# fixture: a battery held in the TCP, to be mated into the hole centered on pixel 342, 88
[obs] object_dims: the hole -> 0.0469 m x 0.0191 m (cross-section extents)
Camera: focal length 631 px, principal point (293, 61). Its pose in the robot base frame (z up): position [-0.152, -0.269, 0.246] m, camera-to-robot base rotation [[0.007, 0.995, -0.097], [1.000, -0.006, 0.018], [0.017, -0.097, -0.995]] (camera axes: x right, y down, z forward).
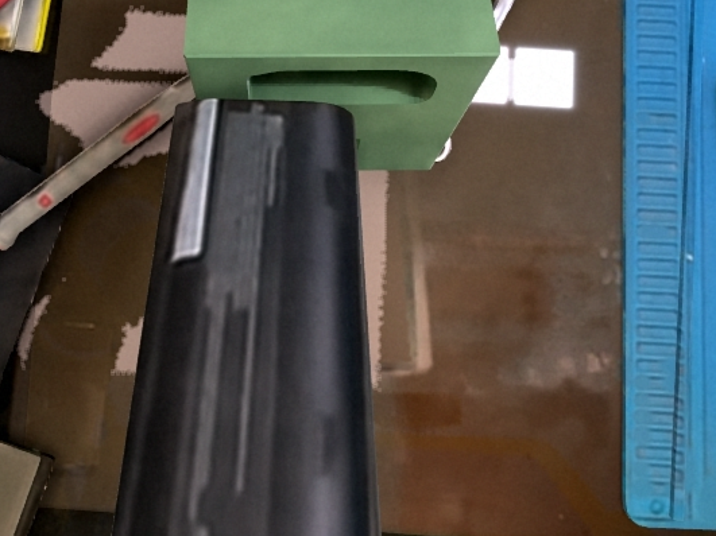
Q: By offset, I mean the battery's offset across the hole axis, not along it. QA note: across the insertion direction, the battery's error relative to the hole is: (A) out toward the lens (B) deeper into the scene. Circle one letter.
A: B
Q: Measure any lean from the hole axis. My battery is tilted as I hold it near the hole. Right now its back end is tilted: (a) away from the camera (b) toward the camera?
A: b
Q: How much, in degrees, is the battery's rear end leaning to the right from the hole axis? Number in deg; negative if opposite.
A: -1.0
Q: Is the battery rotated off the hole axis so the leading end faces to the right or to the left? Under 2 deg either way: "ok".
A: ok
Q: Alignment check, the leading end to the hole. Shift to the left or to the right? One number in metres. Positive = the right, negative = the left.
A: +0.0193
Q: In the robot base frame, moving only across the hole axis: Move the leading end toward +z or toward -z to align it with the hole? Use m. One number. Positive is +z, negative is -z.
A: +0.0091
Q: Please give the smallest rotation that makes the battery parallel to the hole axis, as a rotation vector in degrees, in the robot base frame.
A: [-1, 9, 1]
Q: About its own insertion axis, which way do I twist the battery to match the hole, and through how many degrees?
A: Counterclockwise, through 1.8 degrees.
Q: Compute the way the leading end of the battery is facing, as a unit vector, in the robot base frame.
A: [-0.84, 0.02, -0.54]
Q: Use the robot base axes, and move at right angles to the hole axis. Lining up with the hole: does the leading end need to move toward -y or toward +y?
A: +y
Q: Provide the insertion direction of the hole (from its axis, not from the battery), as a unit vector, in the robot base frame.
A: [-0.92, 0.00, -0.39]
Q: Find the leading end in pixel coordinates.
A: (266, 117)
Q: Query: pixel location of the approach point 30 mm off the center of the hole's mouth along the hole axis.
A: (348, 207)
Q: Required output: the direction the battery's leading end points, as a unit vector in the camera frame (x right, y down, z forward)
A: [0.01, -0.79, 0.62]
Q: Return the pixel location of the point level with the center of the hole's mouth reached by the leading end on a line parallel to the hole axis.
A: (266, 105)
